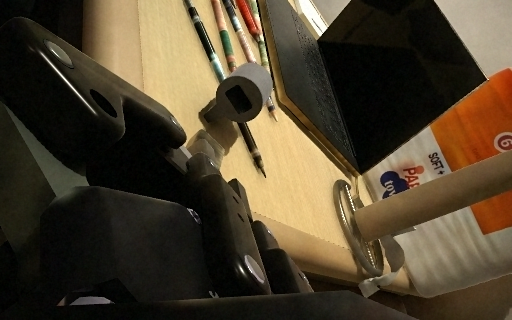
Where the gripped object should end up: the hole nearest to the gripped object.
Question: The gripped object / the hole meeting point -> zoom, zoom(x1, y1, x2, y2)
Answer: zoom(160, 50, 290, 180)
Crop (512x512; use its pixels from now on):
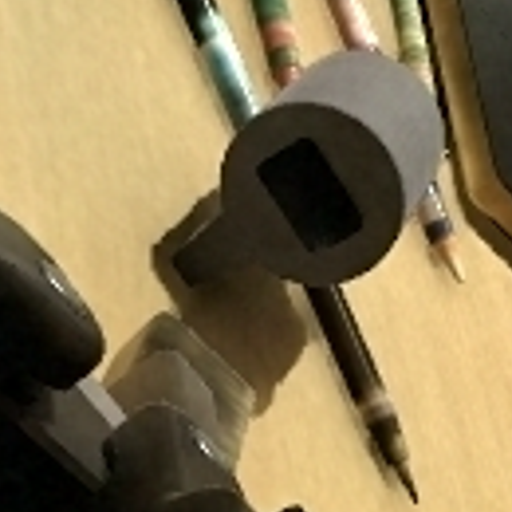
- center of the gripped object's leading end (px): [186, 373]
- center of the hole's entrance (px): [310, 196]
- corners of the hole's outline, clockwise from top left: [252, 167], [309, 133], [368, 226], [311, 258]
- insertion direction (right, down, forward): [0.21, -0.44, 0.88]
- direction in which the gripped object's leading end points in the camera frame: [0.03, -0.39, 0.92]
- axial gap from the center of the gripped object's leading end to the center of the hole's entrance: 81.1 mm
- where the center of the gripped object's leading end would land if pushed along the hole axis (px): [324, 198]
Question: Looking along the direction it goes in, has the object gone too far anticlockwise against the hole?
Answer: Yes
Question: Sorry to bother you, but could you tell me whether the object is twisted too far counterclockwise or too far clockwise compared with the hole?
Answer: Counterclockwise
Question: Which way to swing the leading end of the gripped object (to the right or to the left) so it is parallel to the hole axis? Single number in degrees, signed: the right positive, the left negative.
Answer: +10
